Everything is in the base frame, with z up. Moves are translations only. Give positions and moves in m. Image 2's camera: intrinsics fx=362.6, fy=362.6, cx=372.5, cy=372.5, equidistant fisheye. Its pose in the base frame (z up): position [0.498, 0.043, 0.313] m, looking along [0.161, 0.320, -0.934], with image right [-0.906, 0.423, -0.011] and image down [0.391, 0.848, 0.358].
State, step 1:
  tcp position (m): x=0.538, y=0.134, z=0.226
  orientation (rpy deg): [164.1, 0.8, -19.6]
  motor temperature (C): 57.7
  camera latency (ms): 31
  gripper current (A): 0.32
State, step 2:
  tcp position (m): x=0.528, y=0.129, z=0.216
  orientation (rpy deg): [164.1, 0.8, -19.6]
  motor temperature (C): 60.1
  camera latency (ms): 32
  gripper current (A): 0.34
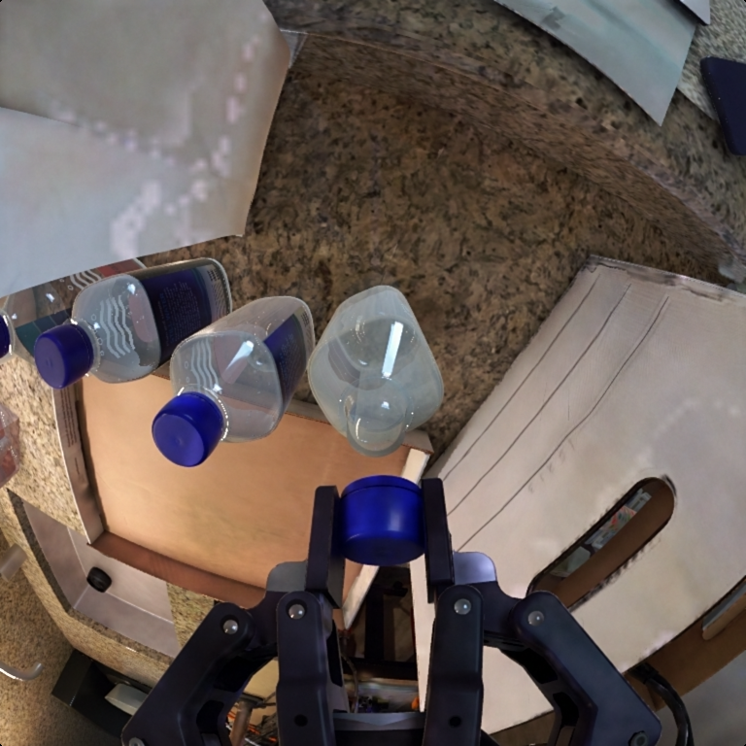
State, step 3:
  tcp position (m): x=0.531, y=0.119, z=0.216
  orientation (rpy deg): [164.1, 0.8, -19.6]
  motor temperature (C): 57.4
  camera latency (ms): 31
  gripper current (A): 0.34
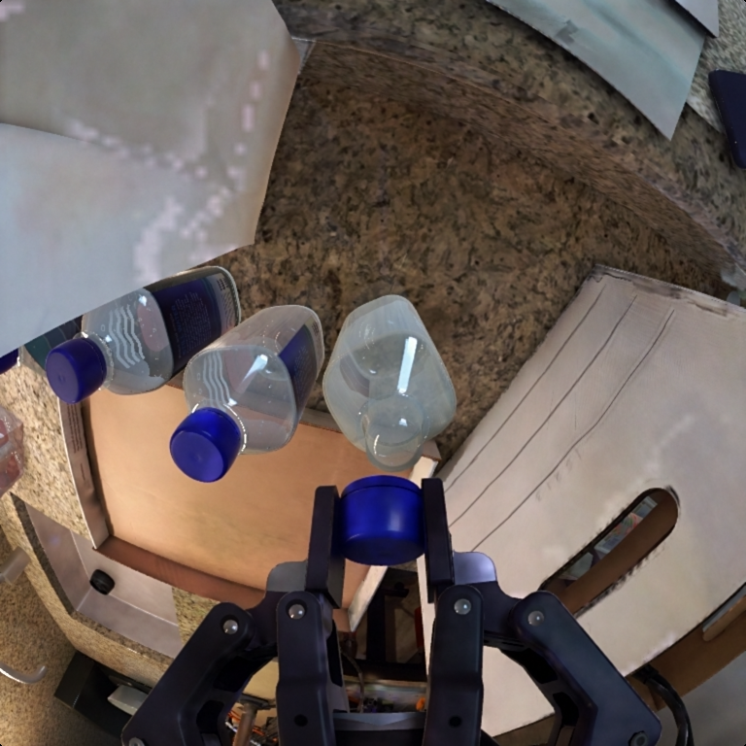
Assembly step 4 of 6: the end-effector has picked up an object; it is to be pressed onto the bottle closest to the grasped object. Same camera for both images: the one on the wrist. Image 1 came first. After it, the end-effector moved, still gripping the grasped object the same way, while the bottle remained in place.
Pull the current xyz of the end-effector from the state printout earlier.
x=0.531, y=0.119, z=0.216

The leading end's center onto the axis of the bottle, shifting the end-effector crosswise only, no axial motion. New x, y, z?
x=0.524, y=0.117, z=0.216

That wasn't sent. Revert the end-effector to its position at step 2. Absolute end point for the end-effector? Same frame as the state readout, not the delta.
x=0.528, y=0.129, z=0.216
